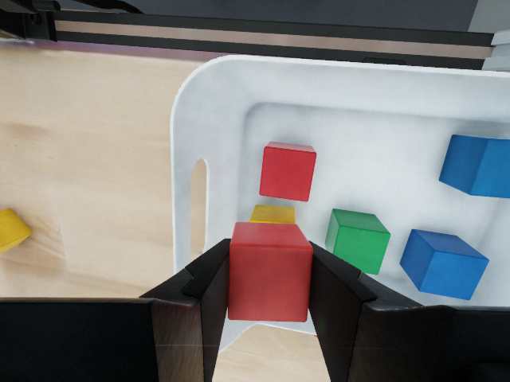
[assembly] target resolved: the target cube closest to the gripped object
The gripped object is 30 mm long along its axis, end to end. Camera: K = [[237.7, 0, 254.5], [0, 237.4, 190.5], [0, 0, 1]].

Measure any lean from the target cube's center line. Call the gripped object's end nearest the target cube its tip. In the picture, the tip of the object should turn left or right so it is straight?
right

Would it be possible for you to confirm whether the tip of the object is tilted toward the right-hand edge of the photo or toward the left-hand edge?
It is tilted toward the left-hand edge.

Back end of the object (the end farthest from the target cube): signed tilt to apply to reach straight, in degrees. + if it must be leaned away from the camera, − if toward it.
10.7°

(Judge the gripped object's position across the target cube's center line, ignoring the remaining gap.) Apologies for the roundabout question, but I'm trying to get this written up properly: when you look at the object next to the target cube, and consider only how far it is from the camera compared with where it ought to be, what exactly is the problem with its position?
It's too close to the camera
